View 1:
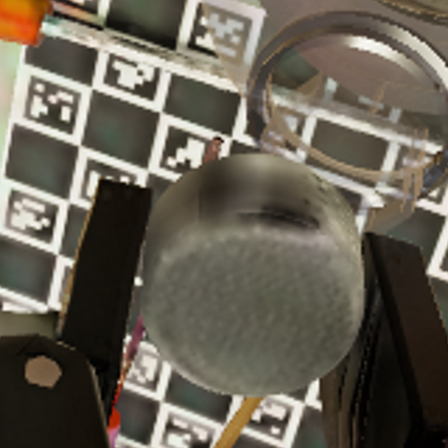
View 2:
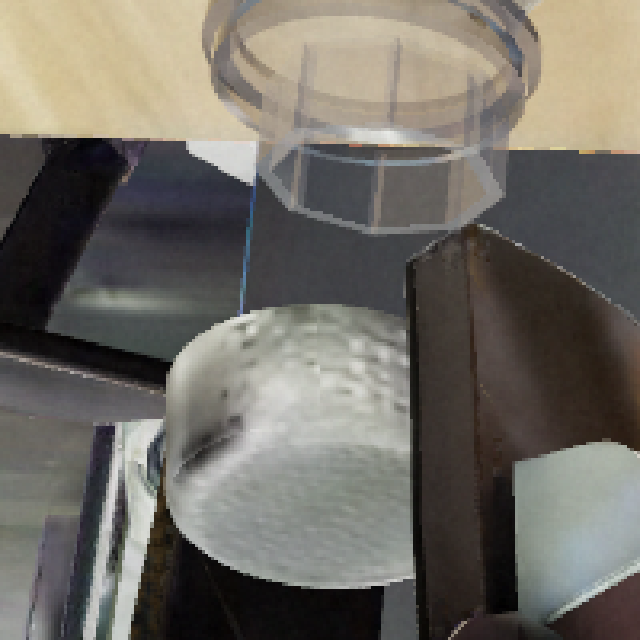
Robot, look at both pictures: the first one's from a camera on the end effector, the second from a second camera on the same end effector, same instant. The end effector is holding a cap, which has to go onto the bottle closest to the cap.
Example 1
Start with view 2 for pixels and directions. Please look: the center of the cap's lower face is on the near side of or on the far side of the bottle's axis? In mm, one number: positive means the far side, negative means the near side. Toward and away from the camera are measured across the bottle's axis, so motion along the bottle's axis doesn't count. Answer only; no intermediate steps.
+5.6
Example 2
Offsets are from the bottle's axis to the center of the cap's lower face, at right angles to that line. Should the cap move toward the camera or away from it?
toward
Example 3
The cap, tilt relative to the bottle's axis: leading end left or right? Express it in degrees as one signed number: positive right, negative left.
-4
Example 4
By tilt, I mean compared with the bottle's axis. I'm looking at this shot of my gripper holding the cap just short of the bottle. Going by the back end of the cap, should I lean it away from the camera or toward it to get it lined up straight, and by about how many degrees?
Away from the camera, 15°
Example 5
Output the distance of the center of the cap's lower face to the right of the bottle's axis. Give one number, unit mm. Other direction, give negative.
-2.6
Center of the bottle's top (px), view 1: (337, 176)
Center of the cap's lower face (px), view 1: (252, 248)
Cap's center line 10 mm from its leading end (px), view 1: (252, 300)
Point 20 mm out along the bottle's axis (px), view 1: (298, 270)
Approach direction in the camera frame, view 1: [0.27, -0.47, 0.84]
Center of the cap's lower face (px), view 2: (325, 397)
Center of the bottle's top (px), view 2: (380, 181)
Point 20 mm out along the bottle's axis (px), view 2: (357, 402)
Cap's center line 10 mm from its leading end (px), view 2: (323, 501)
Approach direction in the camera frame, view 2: [0.08, -0.90, 0.43]
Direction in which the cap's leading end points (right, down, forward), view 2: [-0.01, -0.77, 0.64]
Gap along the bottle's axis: 17.9 mm
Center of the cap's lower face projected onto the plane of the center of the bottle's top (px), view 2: (347, 206)
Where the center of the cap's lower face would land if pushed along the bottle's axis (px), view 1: (289, 166)
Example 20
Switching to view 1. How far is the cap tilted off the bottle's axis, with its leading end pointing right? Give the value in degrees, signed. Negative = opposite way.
-14
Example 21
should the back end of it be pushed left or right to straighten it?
left
